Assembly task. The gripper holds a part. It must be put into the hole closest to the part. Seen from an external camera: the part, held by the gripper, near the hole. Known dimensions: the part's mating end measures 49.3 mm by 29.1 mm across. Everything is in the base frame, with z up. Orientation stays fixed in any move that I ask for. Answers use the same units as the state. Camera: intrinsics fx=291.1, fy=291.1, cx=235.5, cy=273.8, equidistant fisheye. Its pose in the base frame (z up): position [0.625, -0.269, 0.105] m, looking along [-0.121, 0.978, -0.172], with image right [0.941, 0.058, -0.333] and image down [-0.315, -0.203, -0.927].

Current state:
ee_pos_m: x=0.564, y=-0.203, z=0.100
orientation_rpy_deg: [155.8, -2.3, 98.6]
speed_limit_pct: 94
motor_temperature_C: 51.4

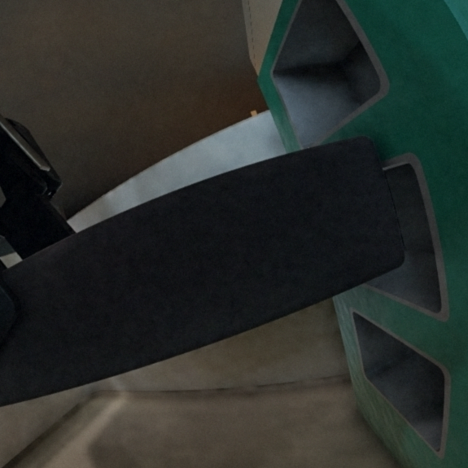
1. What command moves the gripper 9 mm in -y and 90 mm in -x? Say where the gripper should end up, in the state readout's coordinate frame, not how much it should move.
x=0.474, y=-0.212, z=0.100
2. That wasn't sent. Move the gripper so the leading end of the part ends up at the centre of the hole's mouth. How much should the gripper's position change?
x=0.001, y=-0.006, z=-0.010
